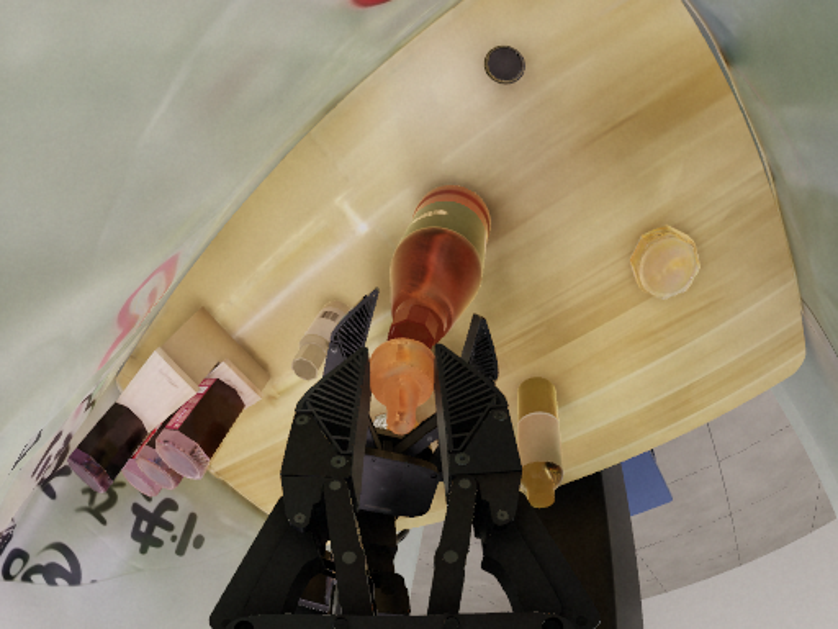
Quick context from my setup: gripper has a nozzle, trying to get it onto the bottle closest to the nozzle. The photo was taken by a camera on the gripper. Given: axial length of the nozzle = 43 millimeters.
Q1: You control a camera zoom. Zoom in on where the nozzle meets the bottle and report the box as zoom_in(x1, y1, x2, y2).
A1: zoom_in(330, 260, 510, 440)
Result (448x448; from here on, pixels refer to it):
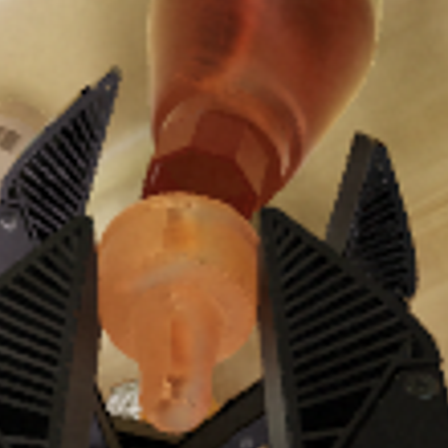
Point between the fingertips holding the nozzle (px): (178, 266)

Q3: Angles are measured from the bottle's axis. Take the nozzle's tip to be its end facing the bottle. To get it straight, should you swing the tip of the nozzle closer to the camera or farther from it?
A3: closer

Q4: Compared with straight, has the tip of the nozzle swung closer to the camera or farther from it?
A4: farther
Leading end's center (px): (179, 260)
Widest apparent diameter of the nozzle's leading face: 167 px
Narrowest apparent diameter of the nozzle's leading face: 131 px
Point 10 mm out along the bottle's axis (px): (188, 225)
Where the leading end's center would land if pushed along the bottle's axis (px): (197, 205)
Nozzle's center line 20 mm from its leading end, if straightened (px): (155, 329)

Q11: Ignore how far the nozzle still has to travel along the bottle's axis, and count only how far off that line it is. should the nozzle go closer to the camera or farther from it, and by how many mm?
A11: closer to the camera, 2.3 mm

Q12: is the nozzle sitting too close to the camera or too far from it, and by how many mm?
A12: too far from the camera, 2.3 mm

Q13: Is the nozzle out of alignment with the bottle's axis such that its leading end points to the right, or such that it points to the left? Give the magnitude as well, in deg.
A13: 11° left

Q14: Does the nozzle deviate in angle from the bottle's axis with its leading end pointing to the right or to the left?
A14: Left
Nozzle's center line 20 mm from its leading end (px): (177, 329)
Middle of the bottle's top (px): (198, 196)
